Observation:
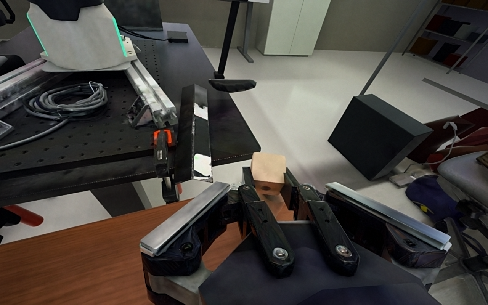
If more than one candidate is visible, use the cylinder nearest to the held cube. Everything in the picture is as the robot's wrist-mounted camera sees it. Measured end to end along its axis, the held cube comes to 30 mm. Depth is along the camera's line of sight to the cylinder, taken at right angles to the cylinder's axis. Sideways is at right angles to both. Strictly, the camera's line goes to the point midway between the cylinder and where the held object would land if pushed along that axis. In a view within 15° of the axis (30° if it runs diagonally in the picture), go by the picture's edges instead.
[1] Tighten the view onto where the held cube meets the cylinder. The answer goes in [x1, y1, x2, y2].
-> [210, 140, 310, 240]
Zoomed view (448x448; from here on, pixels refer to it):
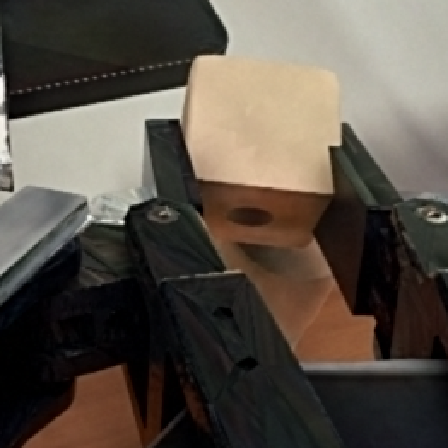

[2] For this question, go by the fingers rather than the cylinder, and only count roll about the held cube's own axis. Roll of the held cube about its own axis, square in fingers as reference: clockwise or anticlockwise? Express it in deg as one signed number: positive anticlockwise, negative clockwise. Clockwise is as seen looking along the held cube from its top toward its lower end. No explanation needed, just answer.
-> -8

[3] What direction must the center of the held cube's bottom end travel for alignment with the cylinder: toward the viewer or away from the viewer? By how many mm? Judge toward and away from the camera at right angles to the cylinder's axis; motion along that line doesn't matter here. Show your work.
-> Lower end at (241, 182), cylinder at (291, 222)
Gap along the axis ≈ 6.5 mm
Pushed straight on, it lands at (235, 200)
Its miss has a component of 0.1 px away from the viewer
Scale that way ≈ 3.54 px/mm
Offset = 0.1 / 3.54 = 0.0 mm
Final answer: 0.0 mm

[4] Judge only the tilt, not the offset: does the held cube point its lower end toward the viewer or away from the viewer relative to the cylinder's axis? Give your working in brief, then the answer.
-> If it were straight, the held cube would be seen about 38° from end-on
It's seen about 25° from end-on
Its top leans 38 - 25 = 13° toward the viewer, so its lower end points away from the viewer
Final answer: away
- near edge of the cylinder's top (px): (273, 274)
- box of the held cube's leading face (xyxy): [168, 119, 308, 251]
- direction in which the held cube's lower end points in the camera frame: [-0.06, 0.53, 0.85]
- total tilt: 13°
